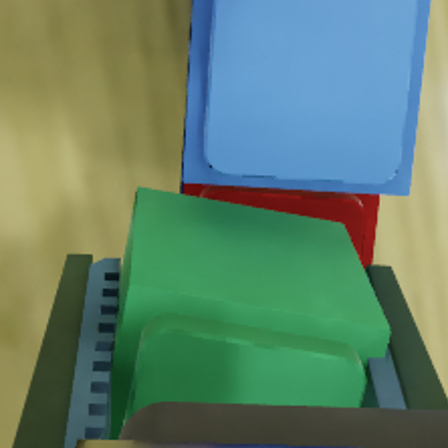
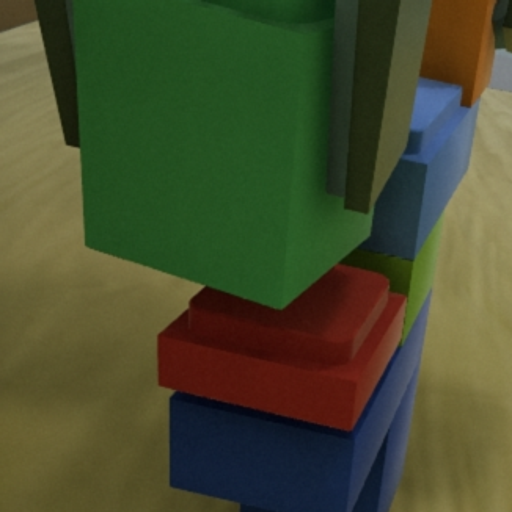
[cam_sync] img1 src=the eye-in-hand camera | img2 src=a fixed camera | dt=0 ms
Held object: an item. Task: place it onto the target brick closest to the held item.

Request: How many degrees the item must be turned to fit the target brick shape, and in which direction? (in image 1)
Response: 7° counterclockwise

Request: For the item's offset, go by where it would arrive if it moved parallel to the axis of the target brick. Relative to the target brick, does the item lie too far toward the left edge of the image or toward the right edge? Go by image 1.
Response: It lies too far toward the left edge.

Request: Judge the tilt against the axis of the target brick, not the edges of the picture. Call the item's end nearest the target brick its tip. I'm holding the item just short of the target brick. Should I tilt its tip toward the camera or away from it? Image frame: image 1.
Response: Away from the camera.

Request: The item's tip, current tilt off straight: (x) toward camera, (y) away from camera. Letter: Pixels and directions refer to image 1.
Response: x

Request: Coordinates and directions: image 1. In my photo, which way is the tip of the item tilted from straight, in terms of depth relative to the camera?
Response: Toward the camera

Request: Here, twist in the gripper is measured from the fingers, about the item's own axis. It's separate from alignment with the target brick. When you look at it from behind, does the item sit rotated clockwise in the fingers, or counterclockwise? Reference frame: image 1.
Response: clockwise
